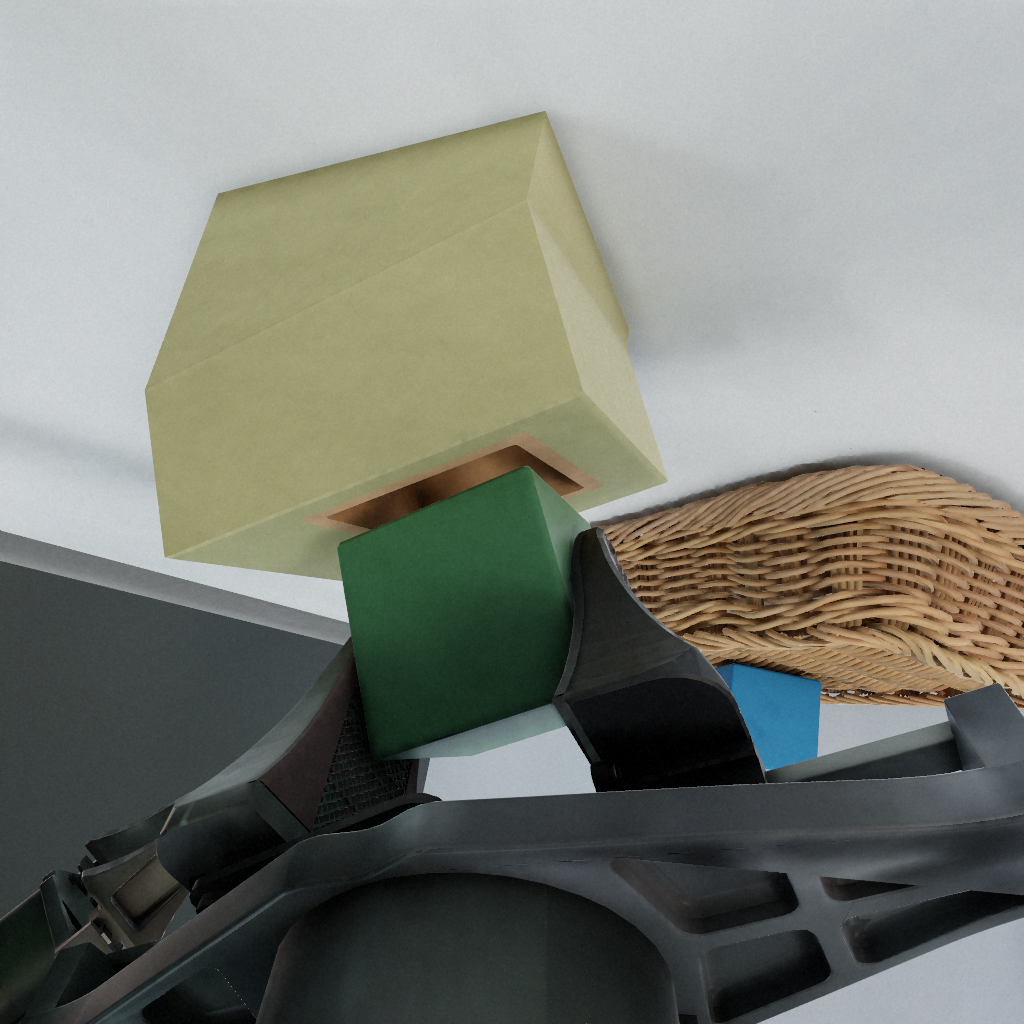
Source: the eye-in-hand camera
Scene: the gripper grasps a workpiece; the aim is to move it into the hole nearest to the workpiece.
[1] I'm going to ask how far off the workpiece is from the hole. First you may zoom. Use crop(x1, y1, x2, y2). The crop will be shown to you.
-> crop(180, 330, 630, 780)
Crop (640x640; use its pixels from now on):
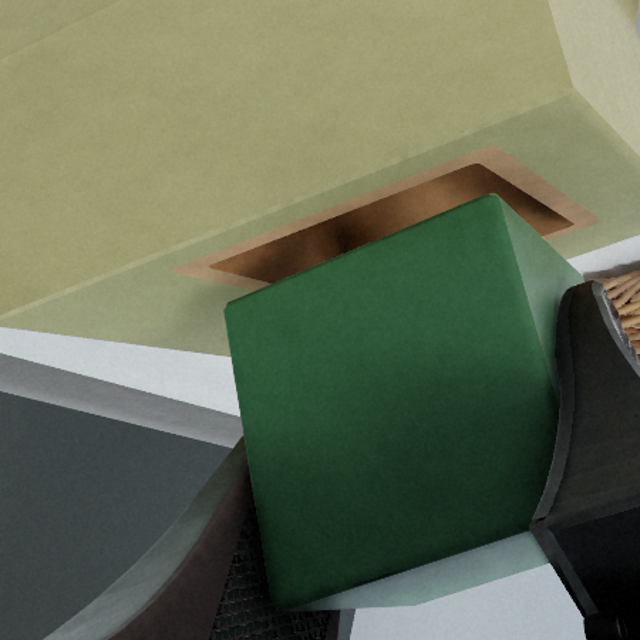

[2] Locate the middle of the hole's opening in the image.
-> (404, 244)

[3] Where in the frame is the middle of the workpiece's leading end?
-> (416, 286)

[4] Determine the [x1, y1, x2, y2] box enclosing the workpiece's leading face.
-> [218, 186, 582, 360]

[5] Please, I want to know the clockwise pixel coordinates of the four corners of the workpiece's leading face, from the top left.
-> (218, 302), (495, 186), (582, 272), (358, 360)

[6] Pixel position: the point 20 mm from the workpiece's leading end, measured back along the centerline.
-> (443, 392)

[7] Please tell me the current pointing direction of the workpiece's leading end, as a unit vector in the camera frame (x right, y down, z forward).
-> [-0.26, -0.89, 0.38]

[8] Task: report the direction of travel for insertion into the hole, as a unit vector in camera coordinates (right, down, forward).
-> [-0.24, -0.93, 0.26]

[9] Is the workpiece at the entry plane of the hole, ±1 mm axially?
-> No

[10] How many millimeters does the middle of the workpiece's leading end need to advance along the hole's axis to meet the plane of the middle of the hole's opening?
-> 8.8 mm

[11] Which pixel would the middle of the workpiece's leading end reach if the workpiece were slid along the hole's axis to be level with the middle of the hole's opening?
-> (405, 240)

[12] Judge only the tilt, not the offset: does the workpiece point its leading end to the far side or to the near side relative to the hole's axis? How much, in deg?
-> 7 deg to the far side

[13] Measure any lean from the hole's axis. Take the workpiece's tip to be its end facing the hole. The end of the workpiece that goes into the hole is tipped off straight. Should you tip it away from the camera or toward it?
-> toward

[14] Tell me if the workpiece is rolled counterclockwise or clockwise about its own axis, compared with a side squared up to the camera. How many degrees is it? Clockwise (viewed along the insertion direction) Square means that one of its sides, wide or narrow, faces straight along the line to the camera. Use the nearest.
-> 19 deg counterclockwise

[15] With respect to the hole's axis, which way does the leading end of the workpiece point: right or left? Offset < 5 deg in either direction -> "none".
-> none

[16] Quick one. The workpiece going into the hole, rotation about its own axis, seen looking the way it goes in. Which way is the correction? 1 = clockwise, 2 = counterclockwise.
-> 2

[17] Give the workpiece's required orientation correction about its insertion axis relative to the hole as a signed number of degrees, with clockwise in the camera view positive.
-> -3°

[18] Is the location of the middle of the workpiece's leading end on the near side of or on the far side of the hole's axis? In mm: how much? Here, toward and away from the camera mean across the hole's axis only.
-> 2.3 mm to the near side

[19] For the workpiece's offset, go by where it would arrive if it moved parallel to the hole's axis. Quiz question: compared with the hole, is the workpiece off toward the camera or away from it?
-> Toward it
